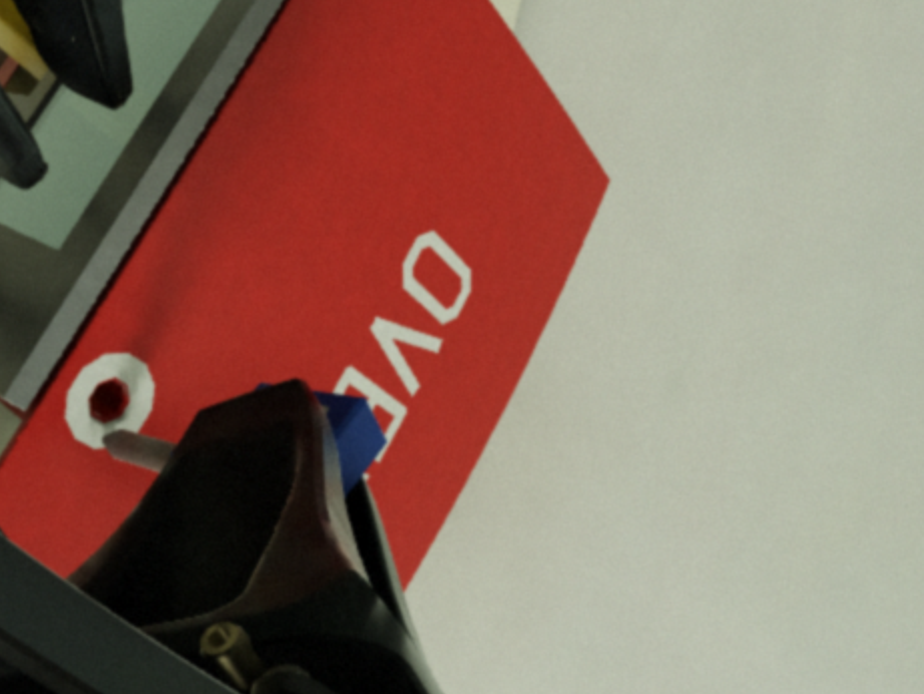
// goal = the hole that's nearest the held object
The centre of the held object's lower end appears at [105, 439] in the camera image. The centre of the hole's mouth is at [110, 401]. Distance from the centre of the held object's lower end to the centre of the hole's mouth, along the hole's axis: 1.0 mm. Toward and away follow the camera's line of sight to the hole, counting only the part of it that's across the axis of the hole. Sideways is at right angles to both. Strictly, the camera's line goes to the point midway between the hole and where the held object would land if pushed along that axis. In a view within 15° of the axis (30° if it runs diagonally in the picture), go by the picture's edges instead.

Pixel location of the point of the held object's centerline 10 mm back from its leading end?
[135, 448]
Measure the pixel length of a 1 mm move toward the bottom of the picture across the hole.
5.0
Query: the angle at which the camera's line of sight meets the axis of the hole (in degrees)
37
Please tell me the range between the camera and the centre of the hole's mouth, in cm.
18.9 cm
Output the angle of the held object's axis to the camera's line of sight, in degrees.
36
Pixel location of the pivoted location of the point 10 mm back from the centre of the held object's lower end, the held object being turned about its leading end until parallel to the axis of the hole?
[132, 458]
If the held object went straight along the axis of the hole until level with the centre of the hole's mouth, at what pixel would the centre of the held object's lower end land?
[103, 437]
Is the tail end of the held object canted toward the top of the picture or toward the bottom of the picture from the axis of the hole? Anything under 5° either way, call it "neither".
up
